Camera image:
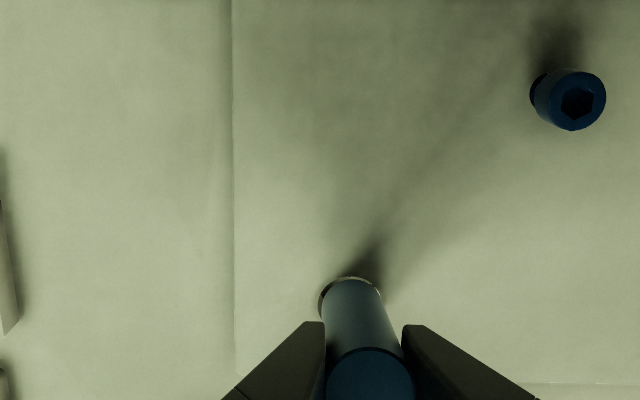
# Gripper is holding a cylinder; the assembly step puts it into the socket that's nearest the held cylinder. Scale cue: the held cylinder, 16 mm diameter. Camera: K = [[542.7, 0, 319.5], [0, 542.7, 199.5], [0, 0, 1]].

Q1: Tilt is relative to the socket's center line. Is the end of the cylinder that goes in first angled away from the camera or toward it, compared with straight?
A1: away
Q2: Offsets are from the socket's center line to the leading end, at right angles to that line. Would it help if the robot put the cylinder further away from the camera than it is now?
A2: Yes
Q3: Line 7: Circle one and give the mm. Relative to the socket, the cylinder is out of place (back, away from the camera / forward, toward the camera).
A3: Forward, toward the camera, 1.9 mm
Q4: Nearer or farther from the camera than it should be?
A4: nearer
